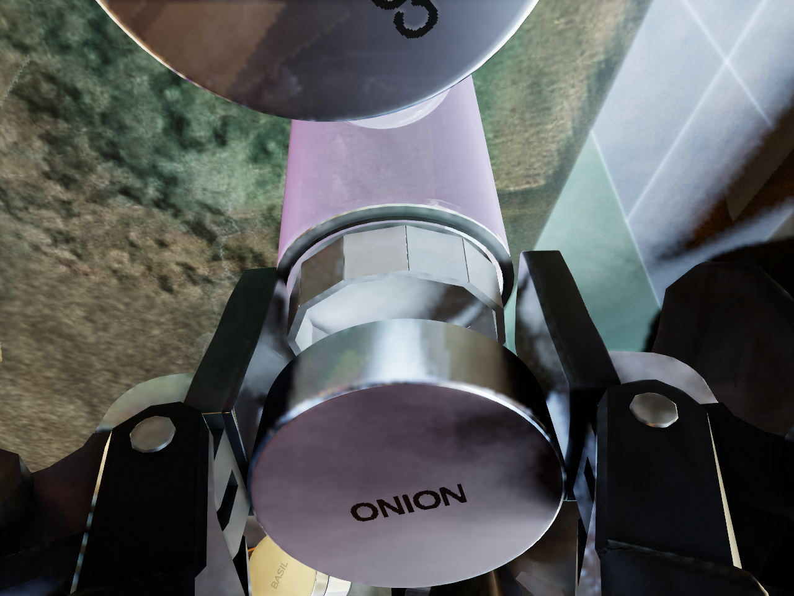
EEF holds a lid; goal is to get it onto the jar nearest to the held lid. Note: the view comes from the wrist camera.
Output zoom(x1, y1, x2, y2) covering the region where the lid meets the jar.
zoom(180, 196, 580, 596)
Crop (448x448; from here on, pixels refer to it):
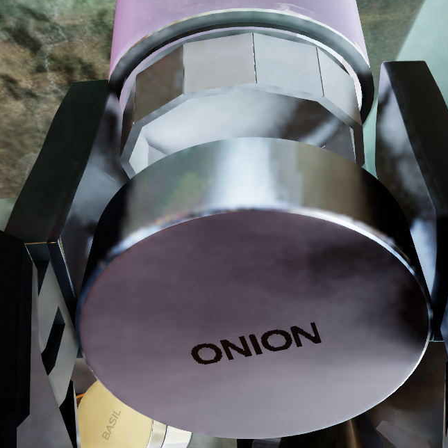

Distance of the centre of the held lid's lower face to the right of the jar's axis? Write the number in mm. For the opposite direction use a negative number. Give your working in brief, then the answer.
Leading end at (252, 265), jar at (243, 162)
Gap along the axis ≈ 17.1 mm
Pushed straight on, it lands at (246, 160)
Its miss has a component of 2.5 px to the right
Scale that way ≈ 6.54 px/mm
Offset = 2.5 / 6.54 = 0.4 mm
So: 0.4

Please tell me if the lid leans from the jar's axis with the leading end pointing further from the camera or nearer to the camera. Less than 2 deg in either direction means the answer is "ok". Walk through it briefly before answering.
If it were straight, the lid would be seen about 65° from end-on
It's seen about 46° from end-on
Its tail end leans 65 - 46 = 19° nearer to the camera, so its leading end points further from the camera
So: further

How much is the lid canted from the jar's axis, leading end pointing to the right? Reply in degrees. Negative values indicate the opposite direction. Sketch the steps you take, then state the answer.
Leading end at (252, 265)
10 mm back along its center line: (253, 324)
If it were straight, that would be at (256, 337)
The difference has a component of 1.6 px to the left
At about 7.92 px/mm, that's 1.6 / 7.92 = 0.2 mm
Its tail end leans asin(0.2 / 10) = 1° that way, so its leading end points to the right
So: 1

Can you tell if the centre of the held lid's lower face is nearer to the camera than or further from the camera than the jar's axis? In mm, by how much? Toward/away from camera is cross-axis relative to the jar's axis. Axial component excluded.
nearer, 0.4 mm

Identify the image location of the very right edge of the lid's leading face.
(410, 258)

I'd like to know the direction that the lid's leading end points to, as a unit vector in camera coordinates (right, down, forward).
[-0.01, -0.55, 0.83]

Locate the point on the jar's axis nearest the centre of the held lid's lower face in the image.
(249, 266)
